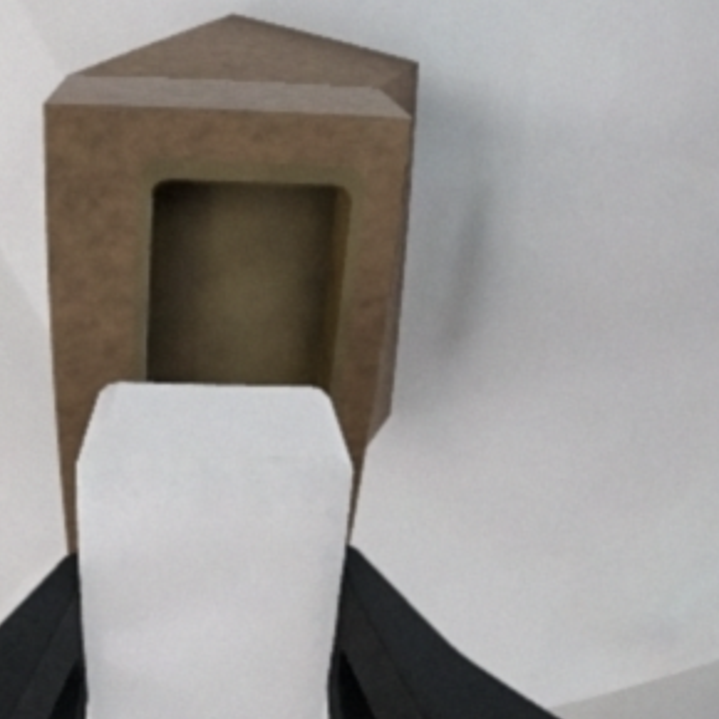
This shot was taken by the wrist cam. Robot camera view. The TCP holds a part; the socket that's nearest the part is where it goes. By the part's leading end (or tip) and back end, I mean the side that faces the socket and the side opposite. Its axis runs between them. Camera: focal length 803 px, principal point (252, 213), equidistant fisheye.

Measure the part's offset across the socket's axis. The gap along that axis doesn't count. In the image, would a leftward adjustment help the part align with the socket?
No

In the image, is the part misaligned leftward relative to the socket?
Yes

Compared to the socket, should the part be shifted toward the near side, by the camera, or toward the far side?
Toward the near side, 16.4 mm.

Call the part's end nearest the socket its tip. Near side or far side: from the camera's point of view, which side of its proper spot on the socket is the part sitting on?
Far side

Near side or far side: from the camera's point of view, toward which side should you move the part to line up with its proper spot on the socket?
Near side

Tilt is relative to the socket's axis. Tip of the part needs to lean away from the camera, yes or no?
No

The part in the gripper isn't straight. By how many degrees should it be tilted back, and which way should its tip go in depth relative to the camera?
9.3°, tip toward the camera
